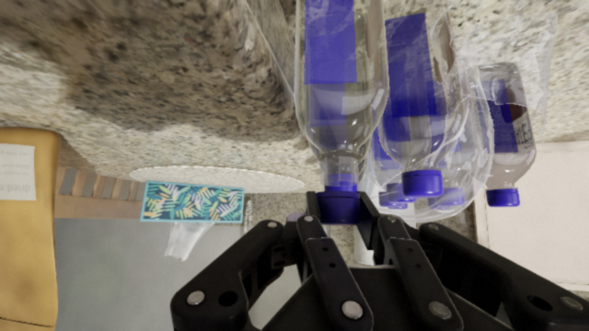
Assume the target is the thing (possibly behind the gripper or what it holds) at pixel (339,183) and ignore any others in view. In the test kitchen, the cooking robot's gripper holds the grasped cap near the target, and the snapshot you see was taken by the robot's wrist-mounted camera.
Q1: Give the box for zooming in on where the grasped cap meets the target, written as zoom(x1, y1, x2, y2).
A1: zoom(280, 150, 380, 250)
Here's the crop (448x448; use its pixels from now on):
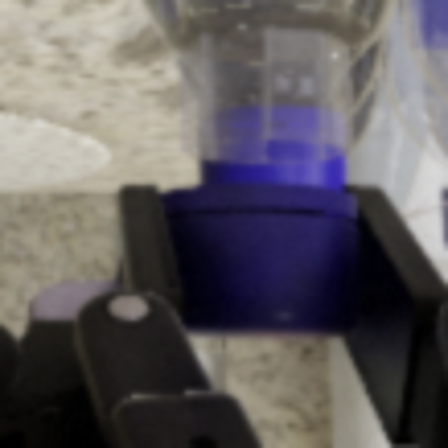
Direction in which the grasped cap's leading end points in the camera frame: [0.02, -0.96, 0.28]
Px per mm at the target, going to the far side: 1.0
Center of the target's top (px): (266, 151)
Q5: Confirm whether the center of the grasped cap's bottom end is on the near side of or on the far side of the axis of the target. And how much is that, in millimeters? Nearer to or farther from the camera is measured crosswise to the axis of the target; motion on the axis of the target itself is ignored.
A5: Unclear from this view: probably between 0.0 mm and 17.0 mm to the far side. A closer look or another angle would help.
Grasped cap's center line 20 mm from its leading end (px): (255, 335)
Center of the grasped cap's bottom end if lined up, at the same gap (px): (267, 199)
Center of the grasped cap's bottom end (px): (252, 200)
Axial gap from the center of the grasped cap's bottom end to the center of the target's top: 7.1 mm
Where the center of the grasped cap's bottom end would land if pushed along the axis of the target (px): (251, 154)
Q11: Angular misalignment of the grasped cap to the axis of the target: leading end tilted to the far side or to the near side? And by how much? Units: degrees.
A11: Far side, 3°
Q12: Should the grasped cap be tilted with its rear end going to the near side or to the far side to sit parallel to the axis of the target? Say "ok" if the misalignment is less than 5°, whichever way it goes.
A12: ok
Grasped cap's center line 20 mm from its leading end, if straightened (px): (255, 335)
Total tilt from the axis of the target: 3°
